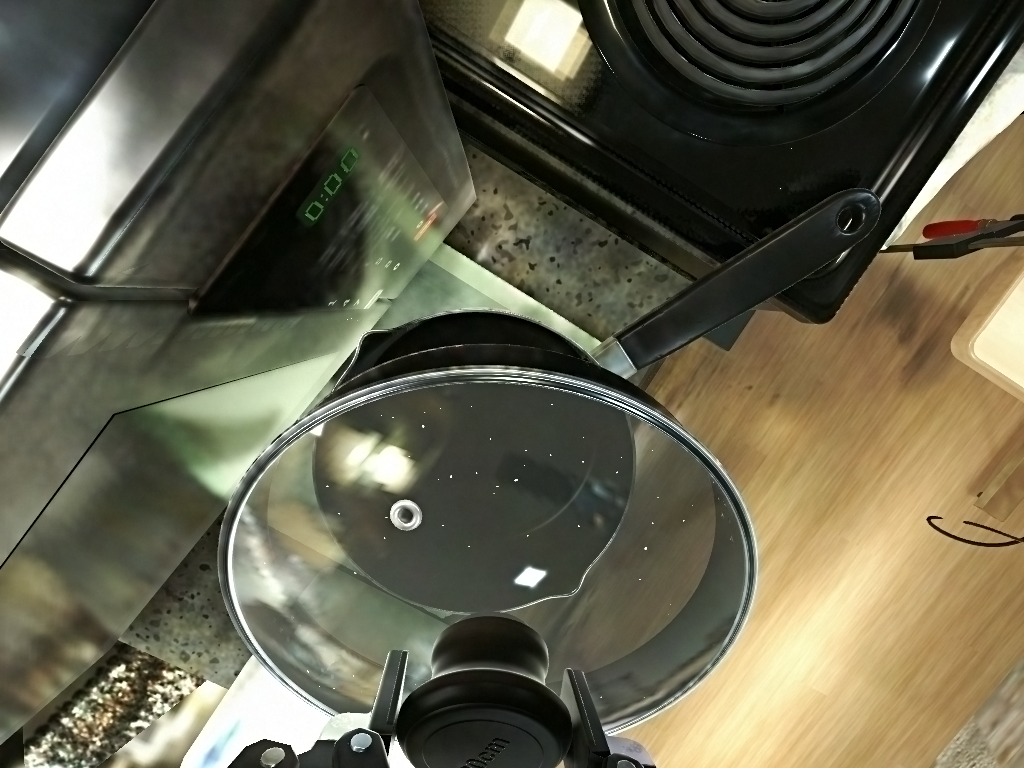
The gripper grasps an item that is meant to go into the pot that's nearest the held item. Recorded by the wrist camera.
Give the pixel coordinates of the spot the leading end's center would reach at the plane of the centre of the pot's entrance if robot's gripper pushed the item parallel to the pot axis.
(495, 471)

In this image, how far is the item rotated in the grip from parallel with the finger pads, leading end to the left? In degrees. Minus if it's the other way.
0

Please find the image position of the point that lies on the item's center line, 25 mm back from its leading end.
(491, 596)

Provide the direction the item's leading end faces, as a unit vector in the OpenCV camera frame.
[0.00, -0.44, 0.90]

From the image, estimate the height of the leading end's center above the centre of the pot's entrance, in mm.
95.7 mm

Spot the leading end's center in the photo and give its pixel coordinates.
(493, 549)

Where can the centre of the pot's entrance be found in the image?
(477, 470)

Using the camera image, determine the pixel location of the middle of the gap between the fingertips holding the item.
(484, 679)

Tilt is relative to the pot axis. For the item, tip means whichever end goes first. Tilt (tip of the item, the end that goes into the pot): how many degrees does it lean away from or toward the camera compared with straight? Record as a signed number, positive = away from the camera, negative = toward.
-16°
